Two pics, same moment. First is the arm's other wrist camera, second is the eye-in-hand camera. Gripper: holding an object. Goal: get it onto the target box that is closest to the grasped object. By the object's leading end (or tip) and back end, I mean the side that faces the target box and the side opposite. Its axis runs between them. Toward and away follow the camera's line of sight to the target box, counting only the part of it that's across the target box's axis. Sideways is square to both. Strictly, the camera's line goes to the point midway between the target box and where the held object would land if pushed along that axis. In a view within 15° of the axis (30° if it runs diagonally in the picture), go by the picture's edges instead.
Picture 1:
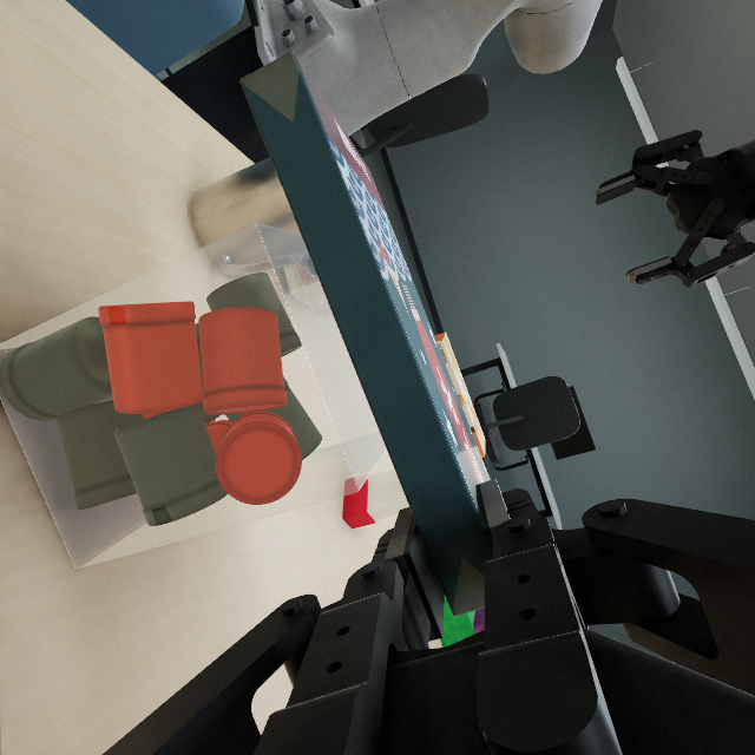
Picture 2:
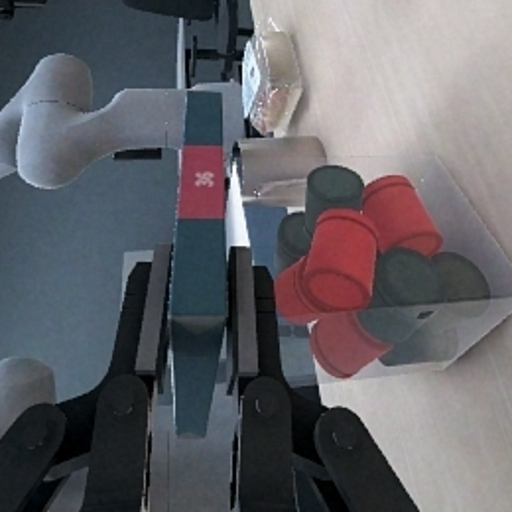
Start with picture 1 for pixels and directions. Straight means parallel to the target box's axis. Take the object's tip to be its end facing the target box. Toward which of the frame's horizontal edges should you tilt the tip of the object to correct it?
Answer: Toward the top edge

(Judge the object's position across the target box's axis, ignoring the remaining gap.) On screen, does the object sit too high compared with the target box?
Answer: No

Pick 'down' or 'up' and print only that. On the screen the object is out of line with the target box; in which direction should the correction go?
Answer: up

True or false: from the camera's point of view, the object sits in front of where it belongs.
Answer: True

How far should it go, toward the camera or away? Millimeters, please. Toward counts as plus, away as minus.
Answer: -3.0 mm

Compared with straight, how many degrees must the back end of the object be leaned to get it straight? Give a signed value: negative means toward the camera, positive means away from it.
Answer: -5°

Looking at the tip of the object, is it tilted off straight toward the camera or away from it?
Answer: Toward
